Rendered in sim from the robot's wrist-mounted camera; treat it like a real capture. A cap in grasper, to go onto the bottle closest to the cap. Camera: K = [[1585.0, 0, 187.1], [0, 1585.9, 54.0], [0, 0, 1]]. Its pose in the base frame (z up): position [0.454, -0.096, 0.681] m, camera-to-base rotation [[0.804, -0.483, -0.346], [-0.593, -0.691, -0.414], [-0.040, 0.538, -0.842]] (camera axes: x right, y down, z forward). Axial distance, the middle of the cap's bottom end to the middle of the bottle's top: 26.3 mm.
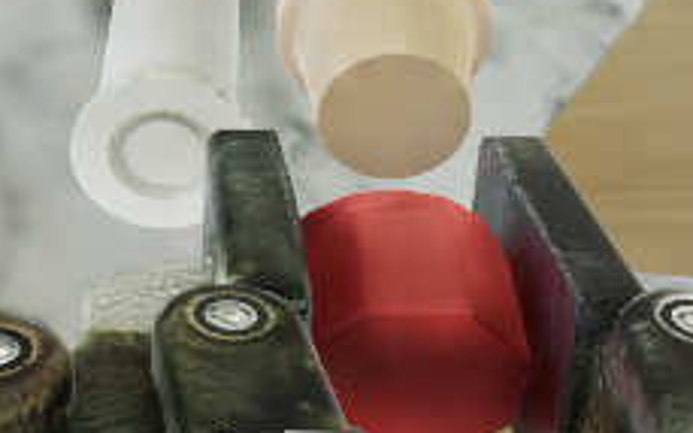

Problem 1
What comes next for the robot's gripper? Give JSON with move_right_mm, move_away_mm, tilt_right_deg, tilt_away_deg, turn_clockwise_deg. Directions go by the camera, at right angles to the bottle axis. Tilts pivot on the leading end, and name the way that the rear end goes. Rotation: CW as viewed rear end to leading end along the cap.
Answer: {"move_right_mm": 3.0, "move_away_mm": 0.0, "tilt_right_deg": -3, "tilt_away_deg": -9, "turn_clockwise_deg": 0}
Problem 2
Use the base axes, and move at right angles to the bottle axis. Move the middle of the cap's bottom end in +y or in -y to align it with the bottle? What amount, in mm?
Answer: -y, 1.4 mm
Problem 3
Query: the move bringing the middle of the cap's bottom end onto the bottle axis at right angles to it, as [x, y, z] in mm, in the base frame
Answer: [2.6, -1.4, 0.0]
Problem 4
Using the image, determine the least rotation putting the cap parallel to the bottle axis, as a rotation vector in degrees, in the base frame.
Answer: [-9, 2, 0]
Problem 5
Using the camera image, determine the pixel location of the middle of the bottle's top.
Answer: (393, 118)
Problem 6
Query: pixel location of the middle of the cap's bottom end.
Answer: (382, 272)
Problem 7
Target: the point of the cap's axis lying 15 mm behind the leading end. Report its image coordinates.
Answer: (402, 395)
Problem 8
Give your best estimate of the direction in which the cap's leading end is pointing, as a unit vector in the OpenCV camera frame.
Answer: [-0.03, -0.66, 0.75]
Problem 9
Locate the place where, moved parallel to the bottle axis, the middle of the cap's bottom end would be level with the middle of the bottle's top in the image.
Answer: (367, 121)
